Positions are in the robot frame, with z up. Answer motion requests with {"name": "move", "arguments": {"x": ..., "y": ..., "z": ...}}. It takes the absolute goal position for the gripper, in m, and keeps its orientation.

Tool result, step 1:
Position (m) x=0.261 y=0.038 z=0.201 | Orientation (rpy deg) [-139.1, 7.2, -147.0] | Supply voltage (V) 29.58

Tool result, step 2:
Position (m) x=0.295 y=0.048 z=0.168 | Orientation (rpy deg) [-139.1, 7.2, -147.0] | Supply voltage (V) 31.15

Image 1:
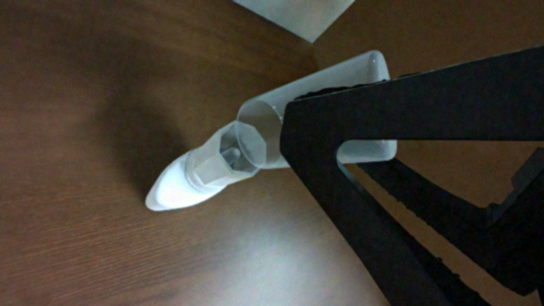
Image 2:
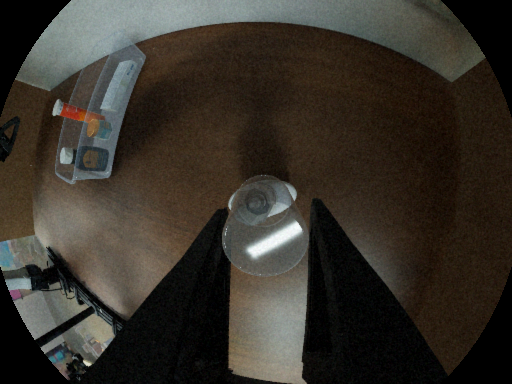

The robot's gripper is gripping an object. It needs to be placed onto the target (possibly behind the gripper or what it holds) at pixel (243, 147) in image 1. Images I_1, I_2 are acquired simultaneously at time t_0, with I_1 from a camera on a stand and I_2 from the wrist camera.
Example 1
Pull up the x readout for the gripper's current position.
0.295 m

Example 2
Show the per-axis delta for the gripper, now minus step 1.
x=0.034 y=0.010 z=-0.033

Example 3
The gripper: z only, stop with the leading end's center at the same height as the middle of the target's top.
{"name": "move", "arguments": {"x": 0.295, "y": 0.048, "z": 0.162}}

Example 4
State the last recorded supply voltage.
31.15 V
